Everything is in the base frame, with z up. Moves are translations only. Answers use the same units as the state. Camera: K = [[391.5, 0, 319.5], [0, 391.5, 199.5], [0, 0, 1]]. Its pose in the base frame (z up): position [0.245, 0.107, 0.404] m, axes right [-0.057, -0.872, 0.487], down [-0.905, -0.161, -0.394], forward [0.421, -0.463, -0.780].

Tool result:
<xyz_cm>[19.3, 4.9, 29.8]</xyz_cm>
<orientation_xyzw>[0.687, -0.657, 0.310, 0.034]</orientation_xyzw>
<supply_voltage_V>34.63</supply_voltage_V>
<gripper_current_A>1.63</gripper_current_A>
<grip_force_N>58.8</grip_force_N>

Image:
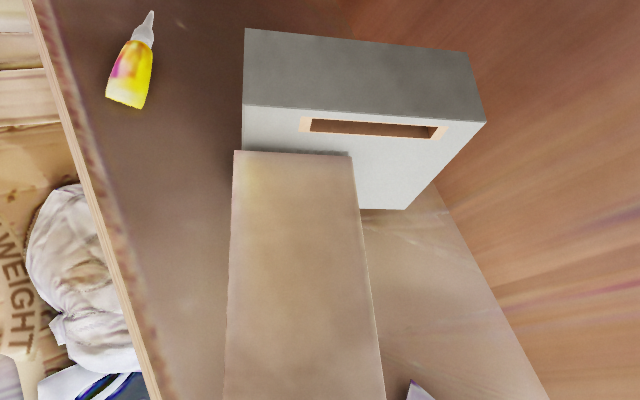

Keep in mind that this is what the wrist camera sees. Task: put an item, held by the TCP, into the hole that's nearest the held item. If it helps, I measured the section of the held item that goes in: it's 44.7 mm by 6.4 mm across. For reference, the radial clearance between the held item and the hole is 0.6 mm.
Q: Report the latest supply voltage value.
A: 34.63 V
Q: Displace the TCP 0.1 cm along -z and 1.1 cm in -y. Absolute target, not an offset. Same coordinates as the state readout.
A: [19.3, 3.8, 29.7]
